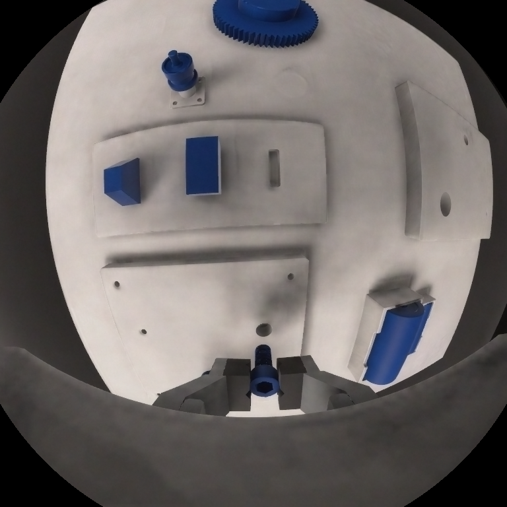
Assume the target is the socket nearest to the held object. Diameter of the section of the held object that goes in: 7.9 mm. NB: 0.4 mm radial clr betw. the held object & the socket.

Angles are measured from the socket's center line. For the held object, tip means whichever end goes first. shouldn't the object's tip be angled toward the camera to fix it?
yes

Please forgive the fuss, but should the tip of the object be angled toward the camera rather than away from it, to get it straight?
Yes

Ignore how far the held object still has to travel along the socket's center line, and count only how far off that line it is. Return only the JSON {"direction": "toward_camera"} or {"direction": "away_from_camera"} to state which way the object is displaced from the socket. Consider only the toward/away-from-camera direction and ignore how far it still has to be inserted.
{"direction": "away_from_camera"}

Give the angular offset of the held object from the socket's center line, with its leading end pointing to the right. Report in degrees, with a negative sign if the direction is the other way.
+5

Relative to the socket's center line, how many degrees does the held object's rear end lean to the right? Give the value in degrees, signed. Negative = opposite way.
-5
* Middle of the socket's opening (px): [264, 330]
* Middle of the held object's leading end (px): [262, 350]
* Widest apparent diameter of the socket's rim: 16 px
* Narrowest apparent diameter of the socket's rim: 13 px
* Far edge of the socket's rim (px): [265, 336]
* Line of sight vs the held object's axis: 34°
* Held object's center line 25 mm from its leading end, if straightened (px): [271, 387]
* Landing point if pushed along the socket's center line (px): [260, 338]
